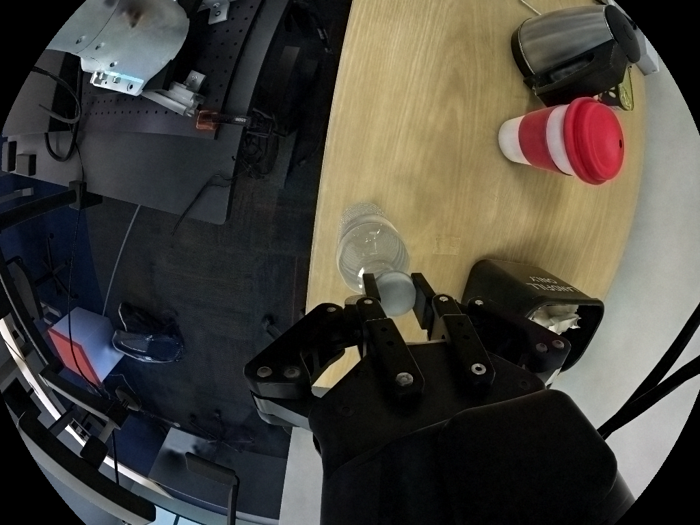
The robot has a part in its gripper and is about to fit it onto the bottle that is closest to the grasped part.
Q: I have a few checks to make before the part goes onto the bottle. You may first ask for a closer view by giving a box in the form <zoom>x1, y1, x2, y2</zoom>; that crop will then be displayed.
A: <zoom>320, 250, 420, 350</zoom>
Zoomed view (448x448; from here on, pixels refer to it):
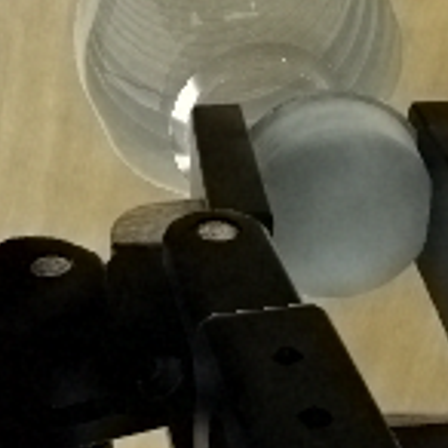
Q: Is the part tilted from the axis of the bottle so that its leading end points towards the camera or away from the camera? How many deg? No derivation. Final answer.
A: 0 deg
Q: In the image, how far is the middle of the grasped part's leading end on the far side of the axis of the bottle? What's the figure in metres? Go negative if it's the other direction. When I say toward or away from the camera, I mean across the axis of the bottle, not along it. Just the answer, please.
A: -0.0006
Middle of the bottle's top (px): (265, 140)
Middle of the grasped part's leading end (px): (327, 179)
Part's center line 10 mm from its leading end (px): (339, 213)
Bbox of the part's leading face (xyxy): [229, 88, 424, 264]
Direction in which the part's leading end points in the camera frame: [-0.02, -0.37, 0.93]
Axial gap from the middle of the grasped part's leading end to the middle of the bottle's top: 0.0195 m
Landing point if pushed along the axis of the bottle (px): (307, 123)
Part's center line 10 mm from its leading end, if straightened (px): (339, 213)
